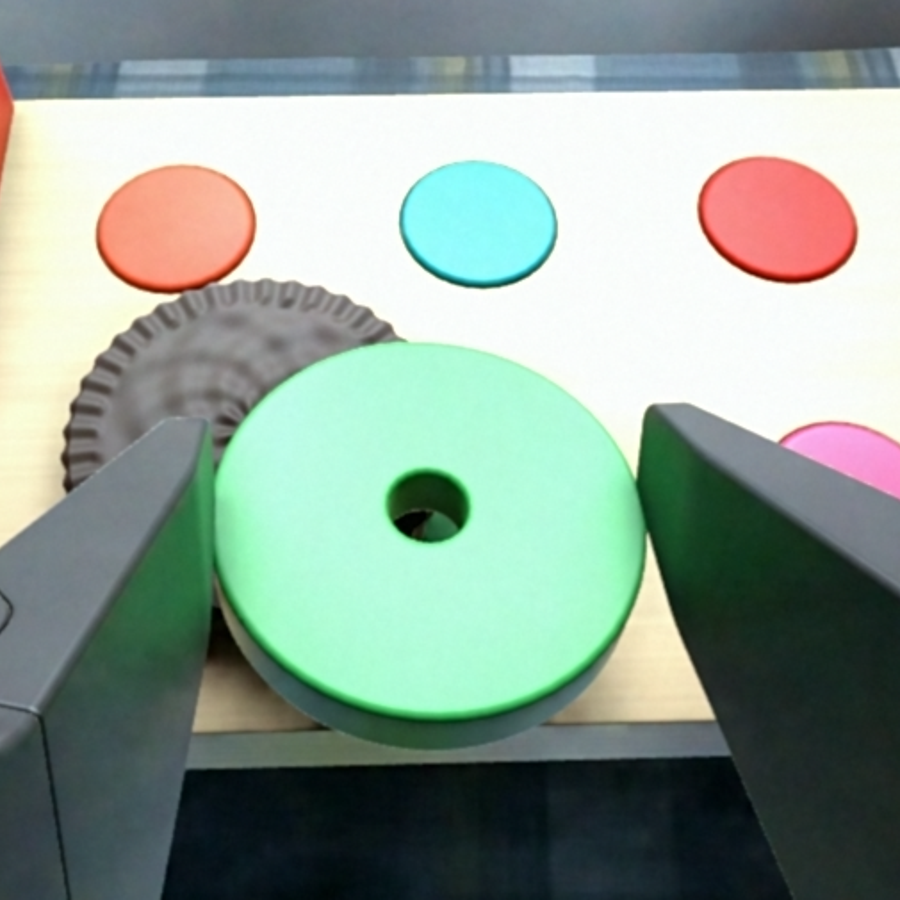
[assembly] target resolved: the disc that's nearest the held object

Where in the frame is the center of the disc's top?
(253, 431)
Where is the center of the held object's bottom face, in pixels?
(423, 545)
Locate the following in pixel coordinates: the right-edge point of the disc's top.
(441, 419)
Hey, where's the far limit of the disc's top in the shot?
(249, 274)
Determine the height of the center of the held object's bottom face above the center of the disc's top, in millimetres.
8.4
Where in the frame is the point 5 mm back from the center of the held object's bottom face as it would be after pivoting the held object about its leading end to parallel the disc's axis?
(425, 528)
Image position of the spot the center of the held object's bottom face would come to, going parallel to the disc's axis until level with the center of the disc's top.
(420, 573)
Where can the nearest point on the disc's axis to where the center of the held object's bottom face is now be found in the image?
(246, 397)
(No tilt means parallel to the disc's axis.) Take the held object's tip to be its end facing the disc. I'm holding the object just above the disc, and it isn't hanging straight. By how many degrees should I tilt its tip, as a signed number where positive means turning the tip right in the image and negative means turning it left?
2°
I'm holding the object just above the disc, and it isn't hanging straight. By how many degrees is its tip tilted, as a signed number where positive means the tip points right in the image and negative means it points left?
-2°
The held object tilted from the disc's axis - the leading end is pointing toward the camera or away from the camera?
toward
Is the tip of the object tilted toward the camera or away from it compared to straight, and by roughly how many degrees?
Toward the camera, 10°
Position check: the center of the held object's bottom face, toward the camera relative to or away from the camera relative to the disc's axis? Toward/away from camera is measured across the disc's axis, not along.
toward
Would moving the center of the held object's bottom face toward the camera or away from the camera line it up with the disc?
away
